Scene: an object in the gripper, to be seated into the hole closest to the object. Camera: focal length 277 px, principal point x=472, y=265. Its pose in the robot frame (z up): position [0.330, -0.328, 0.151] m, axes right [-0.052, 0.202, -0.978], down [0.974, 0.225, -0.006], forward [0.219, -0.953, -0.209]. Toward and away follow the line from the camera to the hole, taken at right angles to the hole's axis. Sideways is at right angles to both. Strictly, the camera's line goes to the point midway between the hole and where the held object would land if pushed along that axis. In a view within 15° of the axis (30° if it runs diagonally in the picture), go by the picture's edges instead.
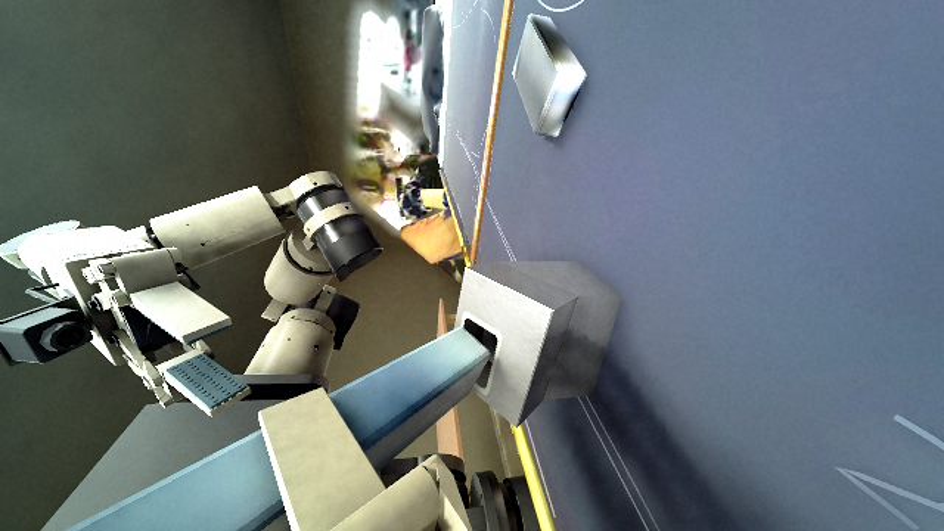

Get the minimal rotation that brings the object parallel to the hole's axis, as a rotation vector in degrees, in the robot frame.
[5, 0, 0]

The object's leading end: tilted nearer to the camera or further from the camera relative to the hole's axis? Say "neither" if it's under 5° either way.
neither

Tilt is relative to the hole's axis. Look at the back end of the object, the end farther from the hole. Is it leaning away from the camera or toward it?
Toward it

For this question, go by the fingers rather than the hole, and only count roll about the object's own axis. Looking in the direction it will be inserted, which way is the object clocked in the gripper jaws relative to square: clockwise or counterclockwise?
Clockwise

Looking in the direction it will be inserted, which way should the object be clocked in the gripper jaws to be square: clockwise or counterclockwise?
Counterclockwise

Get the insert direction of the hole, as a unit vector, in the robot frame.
[0.00, -0.60, -0.80]

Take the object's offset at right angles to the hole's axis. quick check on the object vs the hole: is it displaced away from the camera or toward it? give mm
away from the camera, 6 mm

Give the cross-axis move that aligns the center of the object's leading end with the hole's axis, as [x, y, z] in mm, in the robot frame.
[-4.4, 3.3, -2.5]

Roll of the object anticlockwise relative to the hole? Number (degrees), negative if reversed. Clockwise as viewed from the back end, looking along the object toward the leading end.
-13

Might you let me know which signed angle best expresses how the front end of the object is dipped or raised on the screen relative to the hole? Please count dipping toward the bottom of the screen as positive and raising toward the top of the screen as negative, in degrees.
-3°

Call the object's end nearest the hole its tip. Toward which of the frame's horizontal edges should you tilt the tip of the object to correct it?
Toward the bottom edge

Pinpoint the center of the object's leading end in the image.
x=466, y=359

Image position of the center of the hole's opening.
x=475, y=353

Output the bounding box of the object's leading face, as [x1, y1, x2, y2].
[443, 324, 492, 392]

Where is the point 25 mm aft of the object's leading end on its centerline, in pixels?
x=441, y=376

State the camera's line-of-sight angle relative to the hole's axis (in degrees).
47°

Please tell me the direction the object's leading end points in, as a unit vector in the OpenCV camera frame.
[0.59, -0.15, 0.79]

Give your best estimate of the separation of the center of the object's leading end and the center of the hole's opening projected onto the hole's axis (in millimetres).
4 mm

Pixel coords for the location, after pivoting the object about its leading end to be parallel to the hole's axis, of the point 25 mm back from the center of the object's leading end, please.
x=438, y=375

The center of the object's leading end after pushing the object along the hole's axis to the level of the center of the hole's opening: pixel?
x=470, y=356

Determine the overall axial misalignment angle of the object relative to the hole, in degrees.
5°
